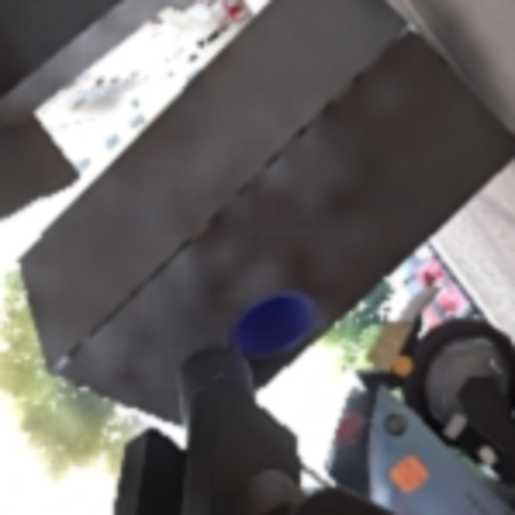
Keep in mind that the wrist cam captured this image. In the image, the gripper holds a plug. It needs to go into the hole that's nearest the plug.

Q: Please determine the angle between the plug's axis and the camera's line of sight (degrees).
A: 48
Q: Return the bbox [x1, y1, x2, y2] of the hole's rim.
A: [235, 296, 309, 353]
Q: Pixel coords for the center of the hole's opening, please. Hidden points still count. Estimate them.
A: (273, 325)
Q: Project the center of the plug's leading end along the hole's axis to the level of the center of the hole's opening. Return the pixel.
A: (208, 353)
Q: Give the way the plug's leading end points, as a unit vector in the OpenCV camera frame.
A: [-0.13, -0.55, 0.82]
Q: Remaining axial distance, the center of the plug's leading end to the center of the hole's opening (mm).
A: 3.0 mm
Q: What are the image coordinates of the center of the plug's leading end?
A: (212, 363)
